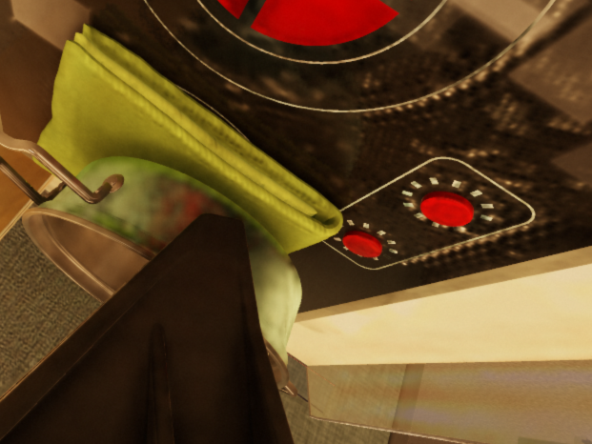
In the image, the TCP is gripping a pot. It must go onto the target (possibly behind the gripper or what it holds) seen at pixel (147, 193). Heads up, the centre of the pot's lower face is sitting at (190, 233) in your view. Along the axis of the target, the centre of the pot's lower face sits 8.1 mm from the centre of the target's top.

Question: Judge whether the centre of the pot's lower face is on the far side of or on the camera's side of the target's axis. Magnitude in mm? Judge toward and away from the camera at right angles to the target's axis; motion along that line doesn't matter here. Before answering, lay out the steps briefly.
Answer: Leading end at (190, 233), target at (147, 193)
Gap along the axis ≈ 8.1 mm
Pushed straight on, it lands at (201, 215)
Its miss has a component of 10.8 px towards the camera
Scale that way ≈ 1.05 px/mm
Offset = 10.8 / 1.05 = 10.3 mm
Answer: Camera's side, 10.3 mm

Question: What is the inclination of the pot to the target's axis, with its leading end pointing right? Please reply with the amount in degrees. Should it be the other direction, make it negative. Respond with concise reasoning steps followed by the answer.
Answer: Leading end at (190, 233)
10 mm back along its center line: (176, 256)
If it were straight, that would be at (176, 256)
The difference has a component of 0.1 px left
At about 2.85 px/mm, that's 0.1 / 2.85 = 0.0 mm
Its tail end leans asin(0.0 / 10) = 0° that way
Answer: 0
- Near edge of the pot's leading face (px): (227, 192)
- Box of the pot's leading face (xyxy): [94, 153, 299, 298]
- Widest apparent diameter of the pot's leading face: 236 px
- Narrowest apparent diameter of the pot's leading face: 87 px
